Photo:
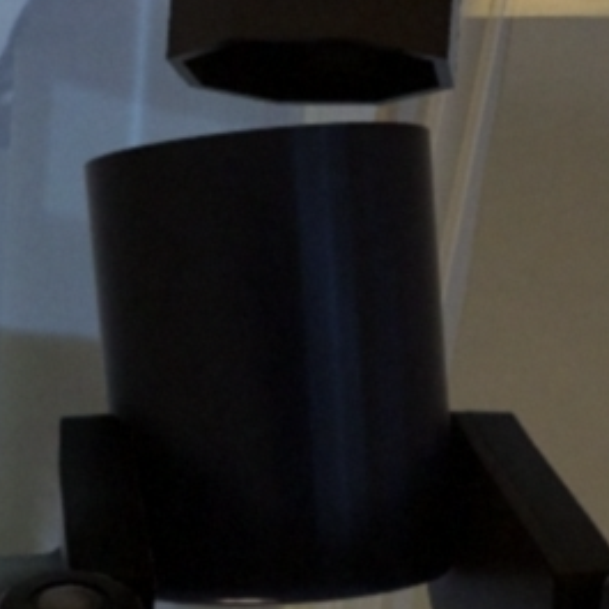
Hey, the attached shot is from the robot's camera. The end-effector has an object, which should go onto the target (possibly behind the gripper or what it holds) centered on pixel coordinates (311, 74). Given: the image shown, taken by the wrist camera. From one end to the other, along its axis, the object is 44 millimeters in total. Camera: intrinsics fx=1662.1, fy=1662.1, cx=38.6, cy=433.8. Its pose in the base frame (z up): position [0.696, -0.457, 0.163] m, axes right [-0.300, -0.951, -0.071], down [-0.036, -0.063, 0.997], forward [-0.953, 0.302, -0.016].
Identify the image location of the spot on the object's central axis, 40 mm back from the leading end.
[286, 542]

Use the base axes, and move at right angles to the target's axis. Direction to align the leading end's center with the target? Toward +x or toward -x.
+x

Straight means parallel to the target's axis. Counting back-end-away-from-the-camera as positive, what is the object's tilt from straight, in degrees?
5 degrees

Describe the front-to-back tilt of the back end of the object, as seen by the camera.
Leaning away from the camera

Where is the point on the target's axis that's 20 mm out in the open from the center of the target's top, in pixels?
[297, 276]

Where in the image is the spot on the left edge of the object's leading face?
[84, 166]

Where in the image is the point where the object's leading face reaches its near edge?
[255, 128]

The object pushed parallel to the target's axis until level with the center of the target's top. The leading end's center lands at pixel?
[259, 79]

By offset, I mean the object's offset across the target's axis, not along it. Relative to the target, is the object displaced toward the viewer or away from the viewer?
Away from the viewer

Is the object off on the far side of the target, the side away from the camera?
Yes

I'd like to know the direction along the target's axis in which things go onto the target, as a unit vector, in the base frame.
[0.00, 0.00, -1.00]

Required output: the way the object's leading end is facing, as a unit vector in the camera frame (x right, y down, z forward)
[-0.09, -0.99, -0.05]

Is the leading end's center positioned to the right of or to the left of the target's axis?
Left

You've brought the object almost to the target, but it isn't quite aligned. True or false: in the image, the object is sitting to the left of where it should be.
True

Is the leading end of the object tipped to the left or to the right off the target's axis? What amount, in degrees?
Left, 9 degrees

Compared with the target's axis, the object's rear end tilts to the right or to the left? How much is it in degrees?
Right, 9 degrees

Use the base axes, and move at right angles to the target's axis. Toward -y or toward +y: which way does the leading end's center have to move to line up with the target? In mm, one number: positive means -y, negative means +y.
5.6

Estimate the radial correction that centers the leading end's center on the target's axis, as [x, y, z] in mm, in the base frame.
[2.1, -5.6, 0.0]

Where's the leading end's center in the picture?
[254, 148]

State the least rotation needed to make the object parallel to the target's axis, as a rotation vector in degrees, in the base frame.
[-8, 6, 0]
